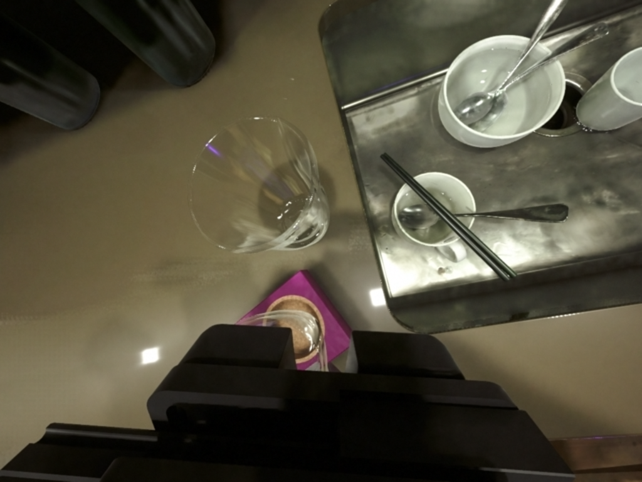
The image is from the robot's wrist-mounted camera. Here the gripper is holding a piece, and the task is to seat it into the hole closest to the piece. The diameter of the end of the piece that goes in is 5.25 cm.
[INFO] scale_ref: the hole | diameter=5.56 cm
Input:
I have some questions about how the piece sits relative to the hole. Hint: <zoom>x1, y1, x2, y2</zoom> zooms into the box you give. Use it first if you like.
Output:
<zoom>250, 260, 390, 400</zoom>
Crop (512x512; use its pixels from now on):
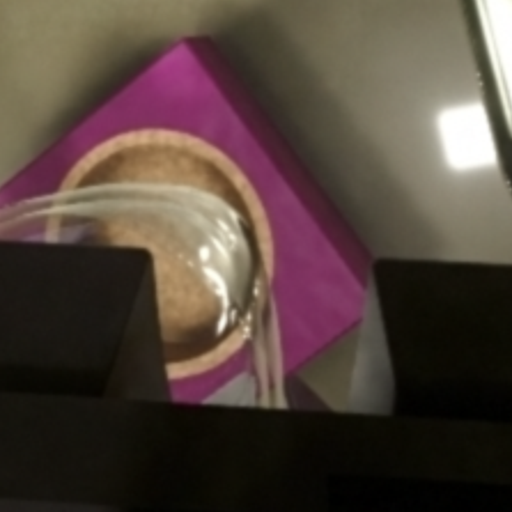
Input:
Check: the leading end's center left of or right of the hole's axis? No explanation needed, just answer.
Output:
right
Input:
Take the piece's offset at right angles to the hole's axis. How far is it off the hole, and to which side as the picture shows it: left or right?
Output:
6.5 mm to the right
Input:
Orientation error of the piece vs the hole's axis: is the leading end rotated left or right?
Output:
left
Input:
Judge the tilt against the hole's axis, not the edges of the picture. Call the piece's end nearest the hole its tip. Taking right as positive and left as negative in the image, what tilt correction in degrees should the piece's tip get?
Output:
3°
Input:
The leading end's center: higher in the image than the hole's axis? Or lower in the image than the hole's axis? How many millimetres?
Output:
lower, 4.4 mm
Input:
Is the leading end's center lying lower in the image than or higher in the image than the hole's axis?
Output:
lower
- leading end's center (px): (177, 272)
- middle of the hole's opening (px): (155, 251)
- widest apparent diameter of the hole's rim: 222 px
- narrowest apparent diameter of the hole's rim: 199 px
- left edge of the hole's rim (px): (57, 245)
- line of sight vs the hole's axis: 25°
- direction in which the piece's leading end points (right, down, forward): [0.16, 0.06, 0.98]
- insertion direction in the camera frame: [0.22, 0.11, 0.97]
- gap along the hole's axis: 1.1 mm
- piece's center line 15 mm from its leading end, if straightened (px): (157, 291)
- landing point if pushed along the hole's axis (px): (179, 271)
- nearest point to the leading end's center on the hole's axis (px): (154, 253)
